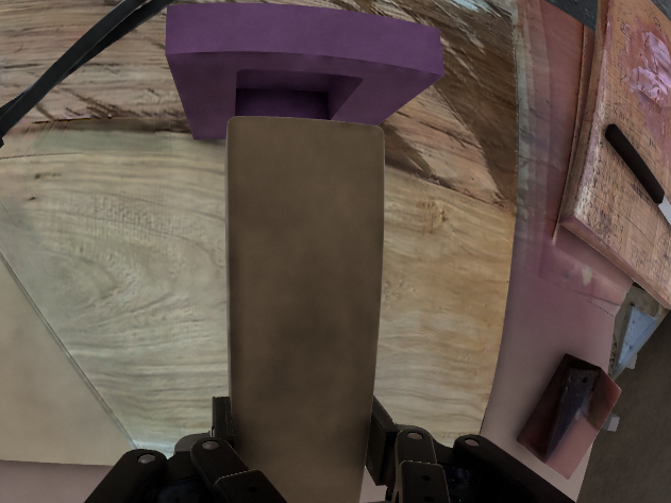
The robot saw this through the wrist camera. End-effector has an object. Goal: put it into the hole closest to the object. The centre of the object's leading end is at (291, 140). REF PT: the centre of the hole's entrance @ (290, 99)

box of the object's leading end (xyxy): [225, 114, 384, 159]
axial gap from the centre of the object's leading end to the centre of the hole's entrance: 31 mm
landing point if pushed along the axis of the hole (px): (290, 71)
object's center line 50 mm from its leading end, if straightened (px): (292, 265)
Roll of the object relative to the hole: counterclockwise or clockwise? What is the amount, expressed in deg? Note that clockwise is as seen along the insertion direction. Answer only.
clockwise, 1°
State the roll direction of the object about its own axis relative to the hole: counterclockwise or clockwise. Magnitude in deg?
clockwise, 1°
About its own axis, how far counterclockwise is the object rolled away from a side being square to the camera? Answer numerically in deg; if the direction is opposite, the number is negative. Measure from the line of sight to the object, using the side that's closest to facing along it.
-9
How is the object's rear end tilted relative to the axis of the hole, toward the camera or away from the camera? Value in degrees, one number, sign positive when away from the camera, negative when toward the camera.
1
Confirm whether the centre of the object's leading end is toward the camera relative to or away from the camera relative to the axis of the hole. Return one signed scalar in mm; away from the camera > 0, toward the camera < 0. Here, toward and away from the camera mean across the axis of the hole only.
-34
